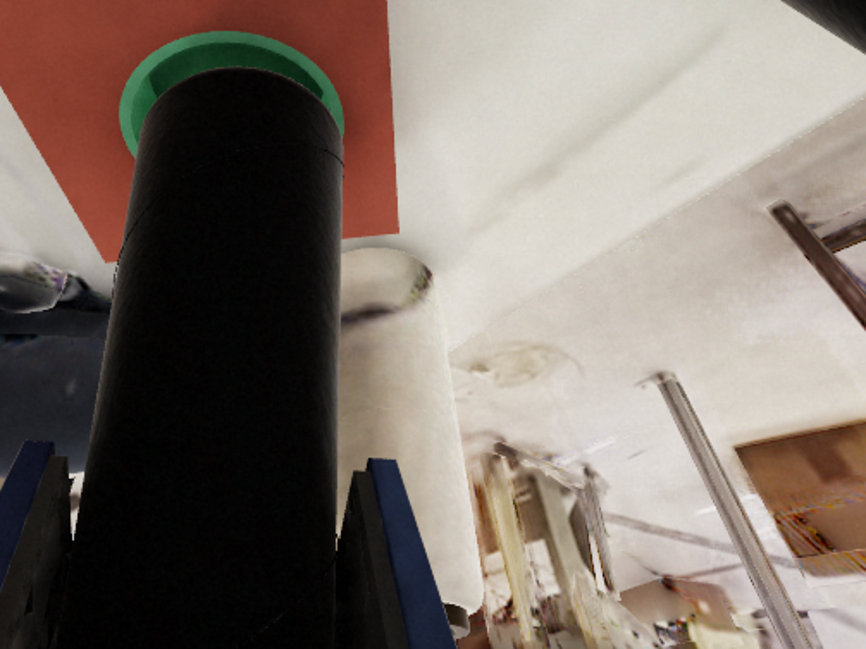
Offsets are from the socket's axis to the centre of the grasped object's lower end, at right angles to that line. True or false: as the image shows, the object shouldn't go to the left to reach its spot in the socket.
False
